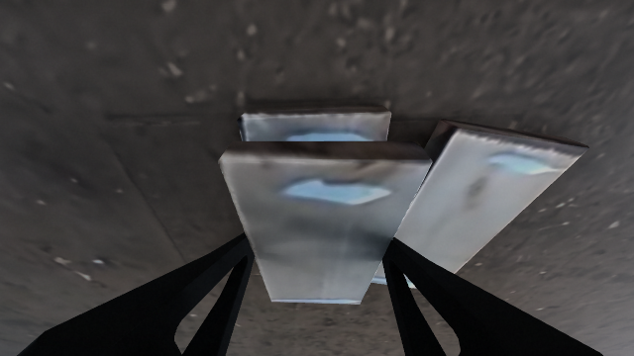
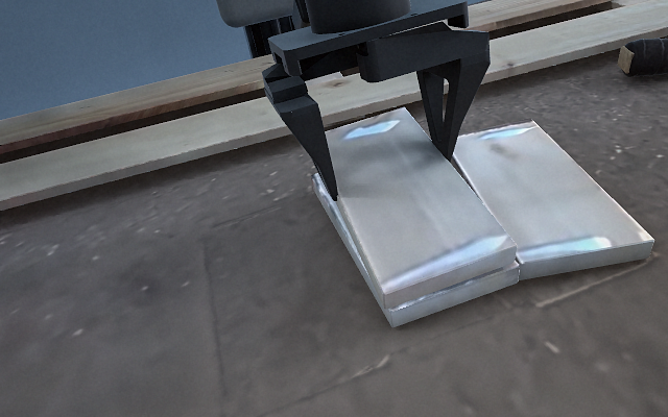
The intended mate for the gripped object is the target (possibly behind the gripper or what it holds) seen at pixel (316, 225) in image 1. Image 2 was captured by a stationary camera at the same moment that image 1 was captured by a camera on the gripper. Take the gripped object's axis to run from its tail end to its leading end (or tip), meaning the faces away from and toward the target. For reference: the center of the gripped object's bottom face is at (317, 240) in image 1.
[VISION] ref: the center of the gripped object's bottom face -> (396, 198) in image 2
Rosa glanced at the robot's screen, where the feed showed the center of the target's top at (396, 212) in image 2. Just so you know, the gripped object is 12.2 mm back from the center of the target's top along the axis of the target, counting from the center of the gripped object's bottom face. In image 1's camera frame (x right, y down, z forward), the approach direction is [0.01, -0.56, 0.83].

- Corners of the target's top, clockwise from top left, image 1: (231, 117), (393, 112), (362, 282), (278, 282)
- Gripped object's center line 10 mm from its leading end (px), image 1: (317, 255)
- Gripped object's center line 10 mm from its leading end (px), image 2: (396, 187)
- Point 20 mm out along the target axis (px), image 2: (393, 188)
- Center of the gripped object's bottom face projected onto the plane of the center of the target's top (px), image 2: (398, 213)
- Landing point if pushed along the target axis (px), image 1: (317, 226)
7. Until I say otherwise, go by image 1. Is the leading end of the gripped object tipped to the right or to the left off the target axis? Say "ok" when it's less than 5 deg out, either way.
ok
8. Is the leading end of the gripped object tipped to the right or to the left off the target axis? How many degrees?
1 deg right
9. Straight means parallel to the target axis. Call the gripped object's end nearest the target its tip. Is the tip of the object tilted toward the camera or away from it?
toward
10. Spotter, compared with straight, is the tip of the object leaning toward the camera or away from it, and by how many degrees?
Toward the camera, 7°
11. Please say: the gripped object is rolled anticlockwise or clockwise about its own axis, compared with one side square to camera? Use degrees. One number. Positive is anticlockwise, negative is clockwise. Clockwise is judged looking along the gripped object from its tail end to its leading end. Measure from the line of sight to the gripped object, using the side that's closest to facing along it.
0
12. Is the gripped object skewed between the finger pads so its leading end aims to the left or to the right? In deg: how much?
0 deg
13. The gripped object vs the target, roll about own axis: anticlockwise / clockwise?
Clockwise
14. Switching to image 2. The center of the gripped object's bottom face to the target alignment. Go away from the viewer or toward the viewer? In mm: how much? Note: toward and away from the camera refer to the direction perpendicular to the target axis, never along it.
1.1 mm away
